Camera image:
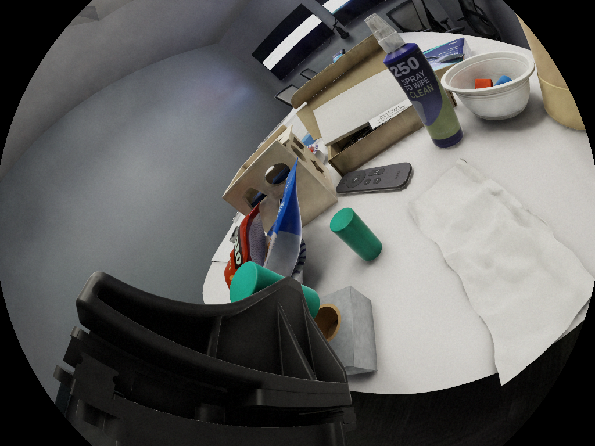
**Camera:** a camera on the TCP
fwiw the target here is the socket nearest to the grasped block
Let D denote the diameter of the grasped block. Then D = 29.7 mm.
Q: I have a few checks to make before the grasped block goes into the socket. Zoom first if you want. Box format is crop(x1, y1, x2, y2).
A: crop(190, 220, 380, 410)
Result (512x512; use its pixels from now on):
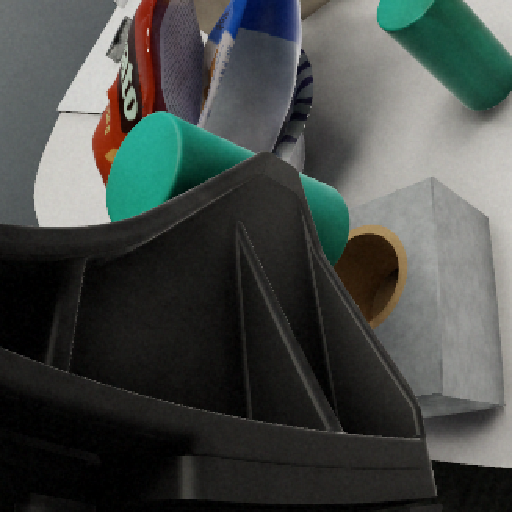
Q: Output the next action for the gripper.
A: Tilt the grasped block's back end 7° toward the top of the picture and 8° further from the camera, pivoting on its leading end. Shift the grasped block 7.1 mm toward the bottom of the picture. Then push it straight in.
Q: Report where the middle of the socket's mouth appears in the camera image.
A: (356, 280)
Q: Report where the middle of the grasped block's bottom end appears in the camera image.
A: (310, 232)
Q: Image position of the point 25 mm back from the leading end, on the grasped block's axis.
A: (248, 211)
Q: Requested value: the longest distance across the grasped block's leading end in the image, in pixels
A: 100
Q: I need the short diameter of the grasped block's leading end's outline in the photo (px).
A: 75
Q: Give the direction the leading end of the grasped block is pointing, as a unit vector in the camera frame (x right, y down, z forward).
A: [0.66, 0.47, 0.58]
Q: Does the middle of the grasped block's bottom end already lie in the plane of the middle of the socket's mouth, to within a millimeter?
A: no
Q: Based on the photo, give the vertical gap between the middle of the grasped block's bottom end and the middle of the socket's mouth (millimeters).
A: 27.2
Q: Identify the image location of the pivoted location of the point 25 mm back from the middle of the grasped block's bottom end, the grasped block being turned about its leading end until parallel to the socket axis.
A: (247, 197)
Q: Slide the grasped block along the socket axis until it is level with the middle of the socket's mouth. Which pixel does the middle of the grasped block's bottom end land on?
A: (367, 261)
